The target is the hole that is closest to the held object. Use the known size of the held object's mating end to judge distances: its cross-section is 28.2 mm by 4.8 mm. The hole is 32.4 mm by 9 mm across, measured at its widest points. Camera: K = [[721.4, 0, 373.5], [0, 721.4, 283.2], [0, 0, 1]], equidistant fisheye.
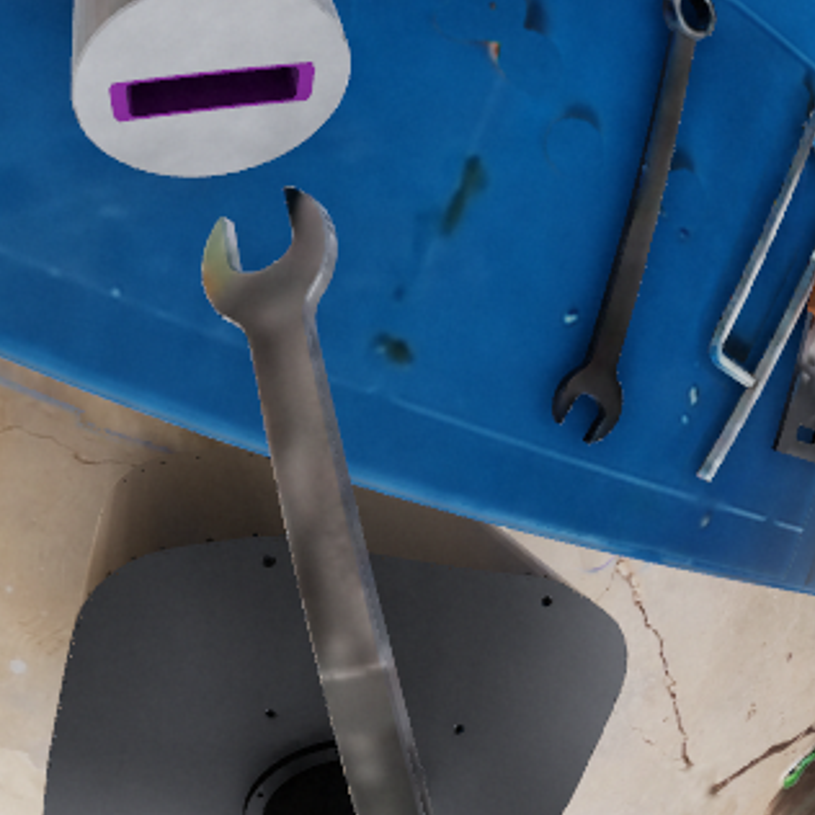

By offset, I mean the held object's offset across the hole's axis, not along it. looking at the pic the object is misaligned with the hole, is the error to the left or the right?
to the right
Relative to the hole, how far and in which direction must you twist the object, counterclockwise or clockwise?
Twist it 33° clockwise.
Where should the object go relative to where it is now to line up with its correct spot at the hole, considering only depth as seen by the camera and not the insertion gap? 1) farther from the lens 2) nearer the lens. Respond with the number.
2
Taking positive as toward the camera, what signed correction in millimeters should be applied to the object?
+20.5 mm
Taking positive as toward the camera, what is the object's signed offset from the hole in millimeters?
-20.5 mm
